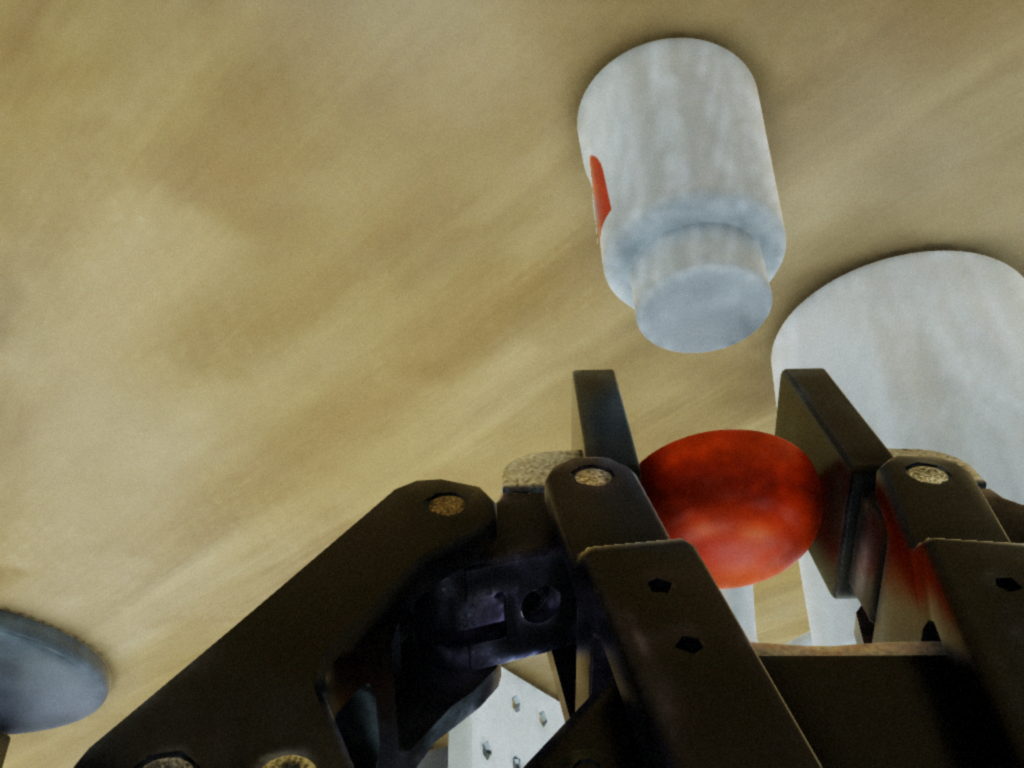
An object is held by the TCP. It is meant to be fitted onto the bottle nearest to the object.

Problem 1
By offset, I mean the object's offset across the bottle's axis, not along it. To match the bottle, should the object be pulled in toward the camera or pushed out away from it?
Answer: Pulled in

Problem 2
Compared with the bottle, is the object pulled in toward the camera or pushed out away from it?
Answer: Pushed out
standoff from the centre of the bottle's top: 27.4 mm
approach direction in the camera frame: [-0.03, -0.81, 0.59]
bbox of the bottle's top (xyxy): [636, 267, 773, 354]
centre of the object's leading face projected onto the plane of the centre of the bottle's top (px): (693, 352)
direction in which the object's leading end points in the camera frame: [-0.01, -0.71, 0.71]
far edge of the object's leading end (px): (728, 547)
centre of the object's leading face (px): (717, 492)

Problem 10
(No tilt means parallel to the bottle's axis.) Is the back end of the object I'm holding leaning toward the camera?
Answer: Yes.
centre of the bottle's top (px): (704, 313)
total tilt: 9 degrees
